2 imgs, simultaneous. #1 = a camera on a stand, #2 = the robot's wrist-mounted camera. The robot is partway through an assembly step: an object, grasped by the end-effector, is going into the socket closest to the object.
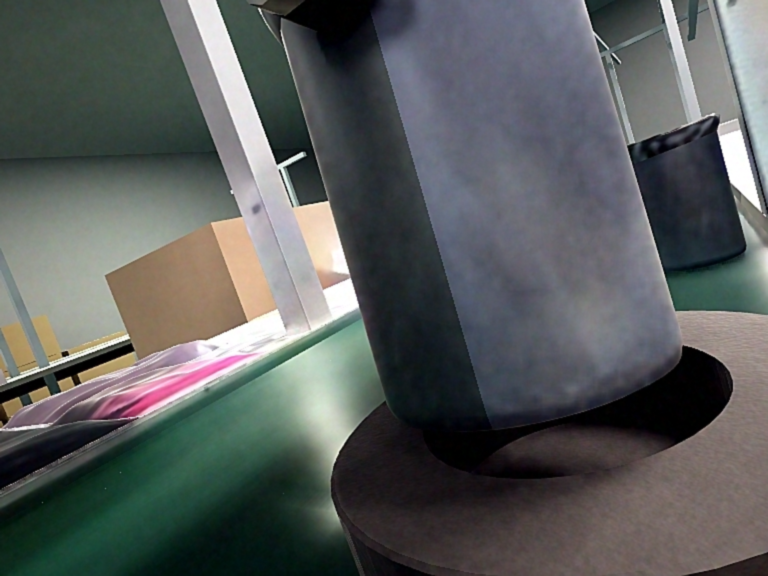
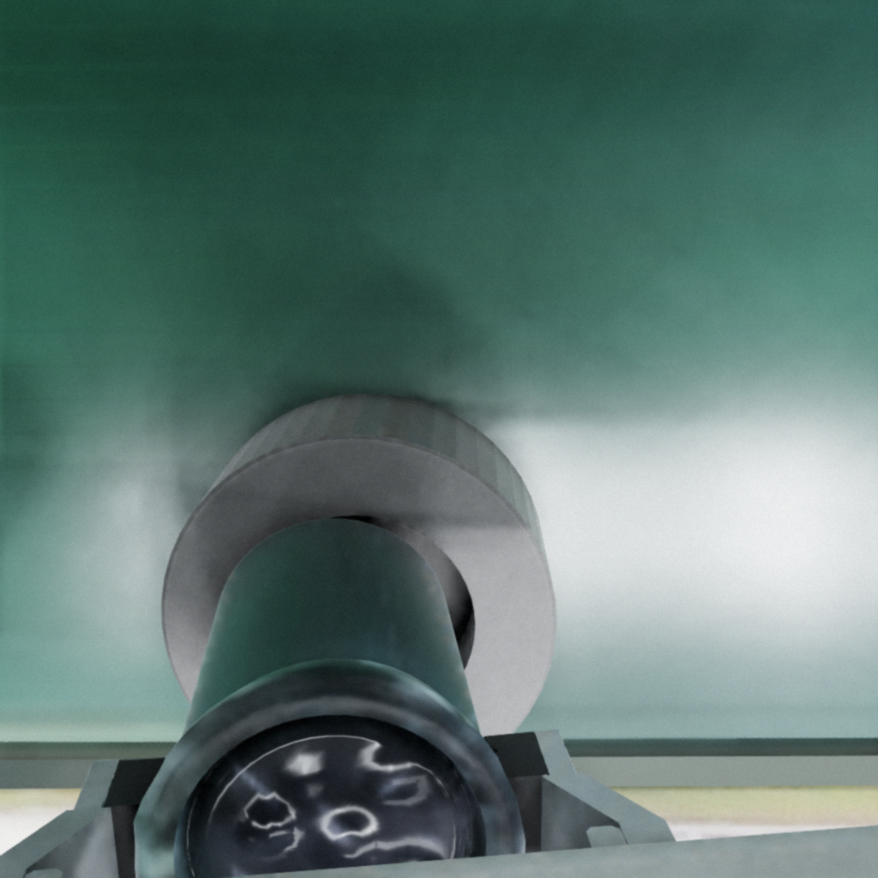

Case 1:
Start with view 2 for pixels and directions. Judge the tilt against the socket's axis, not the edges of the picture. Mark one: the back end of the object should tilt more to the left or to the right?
left
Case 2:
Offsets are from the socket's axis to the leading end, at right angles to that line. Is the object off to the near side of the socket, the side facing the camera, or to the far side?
near
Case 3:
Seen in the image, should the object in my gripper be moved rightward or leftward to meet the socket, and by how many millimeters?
Rightward, 7 mm
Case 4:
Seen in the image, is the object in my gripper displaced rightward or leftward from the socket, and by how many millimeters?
Leftward, 7 mm
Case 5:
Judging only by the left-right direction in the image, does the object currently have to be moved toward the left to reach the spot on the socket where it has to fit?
No
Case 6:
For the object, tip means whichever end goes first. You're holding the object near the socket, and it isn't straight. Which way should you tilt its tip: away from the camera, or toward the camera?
toward
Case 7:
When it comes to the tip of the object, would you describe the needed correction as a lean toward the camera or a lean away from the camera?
Toward
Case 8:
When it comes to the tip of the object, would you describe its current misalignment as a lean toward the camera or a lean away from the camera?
Away
